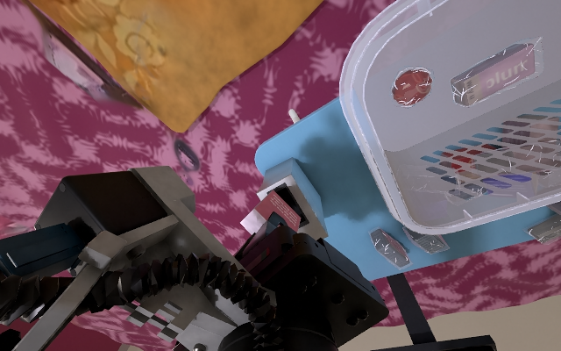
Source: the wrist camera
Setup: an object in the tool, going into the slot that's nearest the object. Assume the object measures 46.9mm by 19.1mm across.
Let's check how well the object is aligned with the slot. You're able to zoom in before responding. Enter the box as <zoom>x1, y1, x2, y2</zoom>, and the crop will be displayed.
<zoom>230, 140, 330, 240</zoom>
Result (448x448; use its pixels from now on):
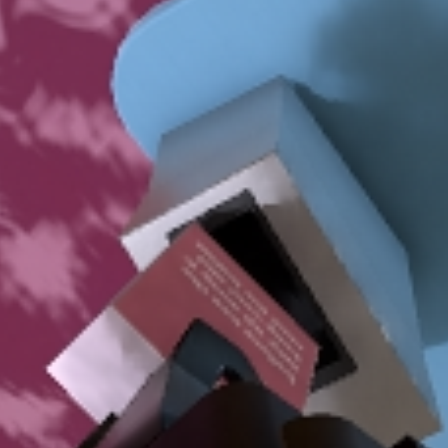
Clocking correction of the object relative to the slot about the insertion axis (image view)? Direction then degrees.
CW 15 deg
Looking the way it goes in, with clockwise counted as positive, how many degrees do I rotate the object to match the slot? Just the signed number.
+15
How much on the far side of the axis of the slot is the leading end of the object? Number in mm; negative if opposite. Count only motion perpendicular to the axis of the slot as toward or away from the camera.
-1.2
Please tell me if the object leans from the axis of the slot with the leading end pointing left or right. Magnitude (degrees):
right, 6 degrees
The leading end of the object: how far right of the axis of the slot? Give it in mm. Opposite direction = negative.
-8.1
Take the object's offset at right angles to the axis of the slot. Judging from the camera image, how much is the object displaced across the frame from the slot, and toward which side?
8.1 mm toward the left
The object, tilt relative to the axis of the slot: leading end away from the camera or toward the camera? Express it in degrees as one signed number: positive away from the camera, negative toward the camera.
+4
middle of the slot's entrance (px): (263, 302)
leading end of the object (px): (232, 306)
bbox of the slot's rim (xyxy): [182, 208, 342, 392]
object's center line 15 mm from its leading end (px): (221, 326)
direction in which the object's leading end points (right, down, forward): [0.19, -0.16, 0.97]
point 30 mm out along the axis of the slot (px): (256, 352)
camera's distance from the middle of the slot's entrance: 24.6 cm
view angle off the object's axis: 21 degrees
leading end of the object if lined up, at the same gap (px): (261, 316)
